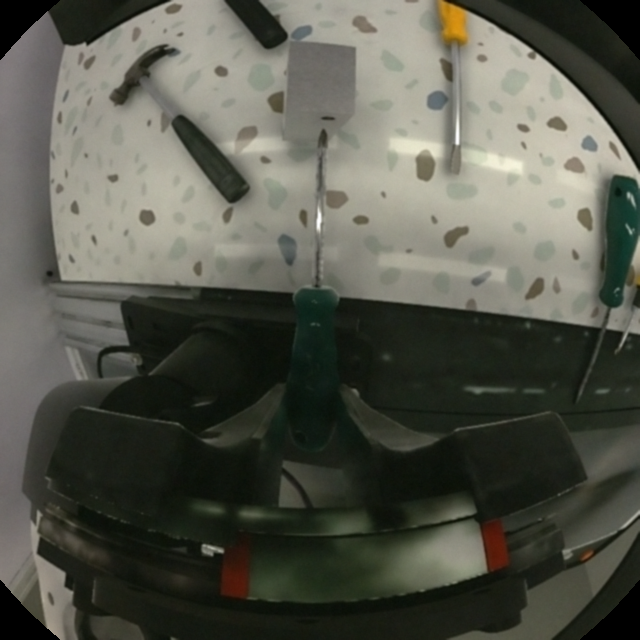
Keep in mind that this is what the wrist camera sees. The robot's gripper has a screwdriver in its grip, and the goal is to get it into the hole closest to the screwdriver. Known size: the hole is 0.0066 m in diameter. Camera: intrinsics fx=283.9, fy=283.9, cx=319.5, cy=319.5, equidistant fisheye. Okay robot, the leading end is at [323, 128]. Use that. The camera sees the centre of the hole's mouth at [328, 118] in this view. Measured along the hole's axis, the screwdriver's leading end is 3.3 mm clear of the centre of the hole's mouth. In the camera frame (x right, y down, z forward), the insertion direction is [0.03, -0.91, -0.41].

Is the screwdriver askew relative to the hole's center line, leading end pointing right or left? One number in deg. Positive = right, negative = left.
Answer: 0

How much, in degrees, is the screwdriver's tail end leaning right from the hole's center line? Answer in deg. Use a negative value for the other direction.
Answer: 0

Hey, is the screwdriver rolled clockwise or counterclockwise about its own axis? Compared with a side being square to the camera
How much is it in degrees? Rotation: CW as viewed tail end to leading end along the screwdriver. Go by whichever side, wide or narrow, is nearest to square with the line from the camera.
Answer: Unclear from this view: somewhere between 19 degrees clockwise and 26 degrees counterclockwise. A closer look or another angle would help.

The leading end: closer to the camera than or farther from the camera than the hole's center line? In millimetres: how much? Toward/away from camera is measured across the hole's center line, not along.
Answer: farther, 6.7 mm

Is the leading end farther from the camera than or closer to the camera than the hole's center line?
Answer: farther

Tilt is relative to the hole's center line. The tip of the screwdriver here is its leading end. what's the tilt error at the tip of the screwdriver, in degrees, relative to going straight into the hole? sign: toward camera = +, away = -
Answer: -9°

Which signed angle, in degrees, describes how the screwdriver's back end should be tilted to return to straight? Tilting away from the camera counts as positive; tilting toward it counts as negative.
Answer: +9°

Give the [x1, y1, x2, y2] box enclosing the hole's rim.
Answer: [320, 116, 335, 120]

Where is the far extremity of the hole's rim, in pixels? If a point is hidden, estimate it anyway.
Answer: [327, 120]

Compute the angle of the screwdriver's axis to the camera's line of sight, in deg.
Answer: 67 degrees

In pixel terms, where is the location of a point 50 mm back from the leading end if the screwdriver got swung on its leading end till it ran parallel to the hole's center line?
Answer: [320, 233]

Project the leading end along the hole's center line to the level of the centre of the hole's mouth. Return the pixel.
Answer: [323, 122]
